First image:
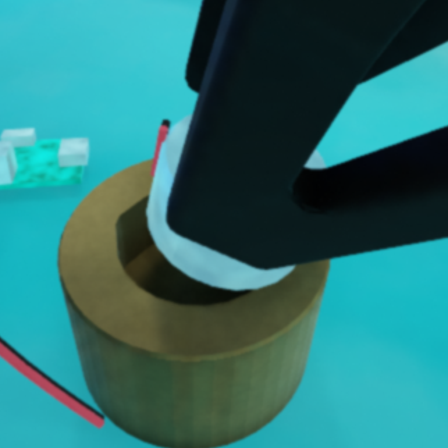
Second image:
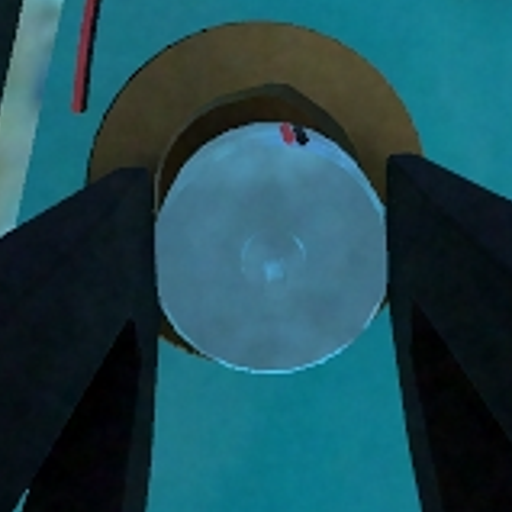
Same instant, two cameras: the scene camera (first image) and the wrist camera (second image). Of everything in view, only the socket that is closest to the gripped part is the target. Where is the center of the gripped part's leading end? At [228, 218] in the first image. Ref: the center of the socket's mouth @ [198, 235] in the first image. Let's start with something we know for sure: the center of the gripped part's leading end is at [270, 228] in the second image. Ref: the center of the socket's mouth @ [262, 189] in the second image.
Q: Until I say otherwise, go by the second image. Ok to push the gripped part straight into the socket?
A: No. Tilt the gripped part's back end 4° to the right and 12° toward the top of the picture, pivoting on its leading end. Move the gripped part 1 mm to the left and 4 mm toward the top of the picture. Then push it straight in.
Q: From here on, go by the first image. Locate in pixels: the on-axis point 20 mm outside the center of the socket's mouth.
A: [198, 128]
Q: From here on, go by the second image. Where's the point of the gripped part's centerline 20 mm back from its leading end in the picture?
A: [275, 286]
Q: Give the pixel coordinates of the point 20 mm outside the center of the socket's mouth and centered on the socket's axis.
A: [280, 187]
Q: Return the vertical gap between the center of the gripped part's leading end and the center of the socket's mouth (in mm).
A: 3 mm
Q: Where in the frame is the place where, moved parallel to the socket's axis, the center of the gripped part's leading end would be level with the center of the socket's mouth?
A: [268, 227]
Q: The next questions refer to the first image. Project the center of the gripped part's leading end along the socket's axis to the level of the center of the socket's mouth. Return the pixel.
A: [227, 234]
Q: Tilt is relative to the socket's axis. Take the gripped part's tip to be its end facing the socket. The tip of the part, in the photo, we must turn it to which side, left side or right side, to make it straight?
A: right
